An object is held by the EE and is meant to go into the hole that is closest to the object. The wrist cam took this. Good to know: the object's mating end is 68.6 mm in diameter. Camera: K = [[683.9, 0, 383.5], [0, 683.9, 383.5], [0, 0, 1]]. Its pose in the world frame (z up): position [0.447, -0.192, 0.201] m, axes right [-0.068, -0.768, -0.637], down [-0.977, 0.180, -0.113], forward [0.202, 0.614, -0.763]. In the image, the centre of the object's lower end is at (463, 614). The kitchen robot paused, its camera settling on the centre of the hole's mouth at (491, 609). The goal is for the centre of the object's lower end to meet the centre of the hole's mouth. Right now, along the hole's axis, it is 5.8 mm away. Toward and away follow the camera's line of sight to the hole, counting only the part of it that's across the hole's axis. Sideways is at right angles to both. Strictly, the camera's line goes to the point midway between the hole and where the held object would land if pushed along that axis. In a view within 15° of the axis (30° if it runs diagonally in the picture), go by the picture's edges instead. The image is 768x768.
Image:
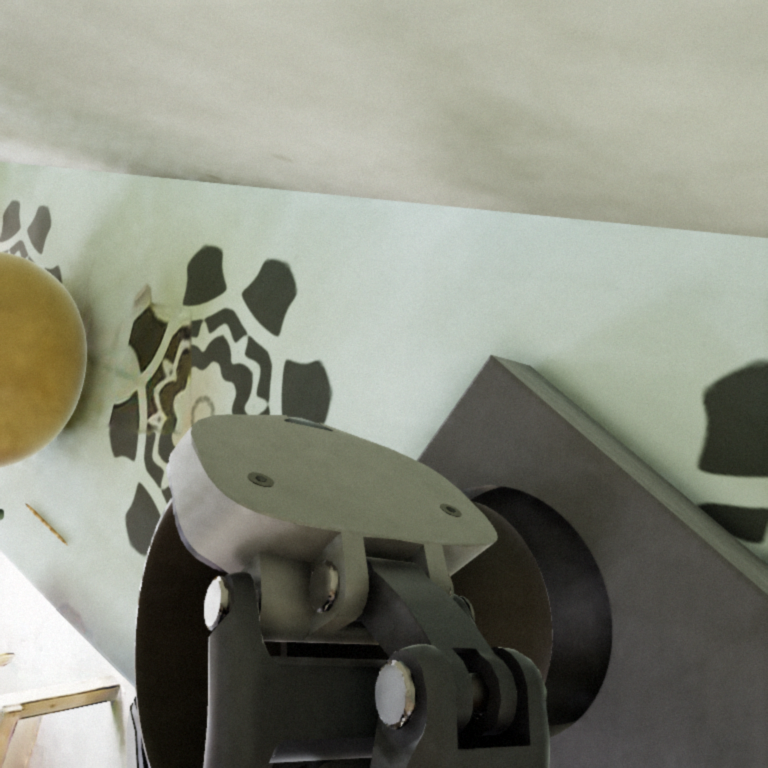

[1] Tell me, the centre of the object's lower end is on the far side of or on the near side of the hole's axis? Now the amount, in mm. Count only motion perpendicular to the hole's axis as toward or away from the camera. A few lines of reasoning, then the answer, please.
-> Leading end at (463, 614), hole at (491, 609)
Gap along the axis ≈ 5.8 mm
Pushed straight in, it lands at (474, 611)
Its miss has a component of 17.1 px to the far side
Scale that way ≈ 2.93 px/mm
Offset = 17.1 / 2.93 = 5.8 mm
Answer: far side, 5.8 mm
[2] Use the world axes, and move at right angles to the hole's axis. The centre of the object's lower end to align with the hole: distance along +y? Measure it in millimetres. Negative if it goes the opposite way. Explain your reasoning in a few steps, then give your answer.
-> Move toward the bottom of the picture ≈ 0.6 mm, along [-0.97, -0.23, 0.00]
Move to the far side ≈ -5.8 mm, along [-0.23, 0.97, 0.00]
y: 0.6 × -0.23 + -5.8 × 0.97 = -5.8 mm
Answer: -5.8
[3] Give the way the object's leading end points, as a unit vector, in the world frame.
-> [-0.06, -0.19, -0.98]
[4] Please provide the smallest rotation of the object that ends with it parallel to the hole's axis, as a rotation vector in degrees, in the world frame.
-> [11, -3, 0]
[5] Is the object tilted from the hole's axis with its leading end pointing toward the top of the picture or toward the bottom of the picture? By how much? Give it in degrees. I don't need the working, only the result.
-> down, 6°
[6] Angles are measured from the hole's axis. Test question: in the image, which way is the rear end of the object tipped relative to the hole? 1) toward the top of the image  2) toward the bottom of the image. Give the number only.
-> 1
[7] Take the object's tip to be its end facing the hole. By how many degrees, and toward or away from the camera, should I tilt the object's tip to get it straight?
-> 10 degrees, away from the camera.
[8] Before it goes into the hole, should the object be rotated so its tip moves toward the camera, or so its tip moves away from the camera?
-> It should be rotated so its tip moves away from the camera.
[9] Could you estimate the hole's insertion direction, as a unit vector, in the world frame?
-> [0.00, 0.00, -1.00]
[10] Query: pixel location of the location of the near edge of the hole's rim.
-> (603, 579)
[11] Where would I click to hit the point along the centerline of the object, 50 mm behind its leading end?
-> (315, 630)
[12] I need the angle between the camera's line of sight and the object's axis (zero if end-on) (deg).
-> 45°
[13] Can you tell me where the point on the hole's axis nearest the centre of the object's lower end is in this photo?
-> (480, 612)
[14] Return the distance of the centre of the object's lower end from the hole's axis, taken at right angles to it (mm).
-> 5.9 mm
